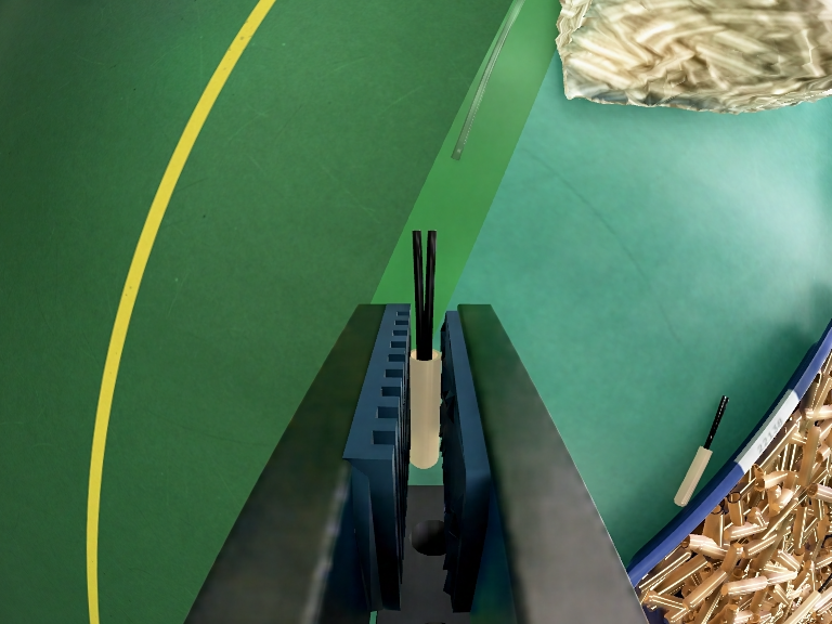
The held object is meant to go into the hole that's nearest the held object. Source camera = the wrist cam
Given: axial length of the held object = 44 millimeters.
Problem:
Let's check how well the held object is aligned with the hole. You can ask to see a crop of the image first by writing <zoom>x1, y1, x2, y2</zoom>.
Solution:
<zoom>160, 224, 560, 624</zoom>
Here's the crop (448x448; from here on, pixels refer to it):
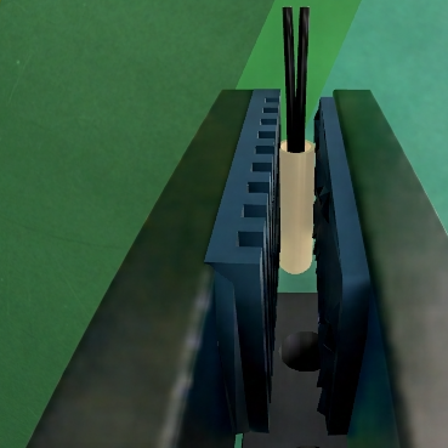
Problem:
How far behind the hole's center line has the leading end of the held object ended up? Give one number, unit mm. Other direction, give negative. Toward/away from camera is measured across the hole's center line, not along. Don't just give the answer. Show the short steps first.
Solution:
Leading end at [295, 267], hole at [306, 350]
Gap along the axis ≈ 25.8 mm
Pushed straight in, it lands at [293, 361]
Its miss has a component of 11.4 px toward the viewer
Scale that way ≈ 3.51 px/mm
Offset = 11.4 / 3.51 = 3.2 mm
Answer: -3.2
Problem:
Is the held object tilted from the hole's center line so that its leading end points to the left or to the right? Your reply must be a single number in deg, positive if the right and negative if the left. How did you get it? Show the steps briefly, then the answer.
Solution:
Leading end at [295, 267]
30 mm back along its center line: [295, 101]
If it were straight, that would be at [297, 101]
The difference has a component of 1.5 px to the left
At about 6.94 px/mm, that's 1.5 / 6.94 = 0.2 mm
Its rear end leans asin(0.2 / 30) = 0° that way
Answer: 0
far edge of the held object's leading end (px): [295, 257]
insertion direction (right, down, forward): [0.00, 0.95, 0.31]
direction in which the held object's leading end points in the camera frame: [0.00, 0.95, 0.31]
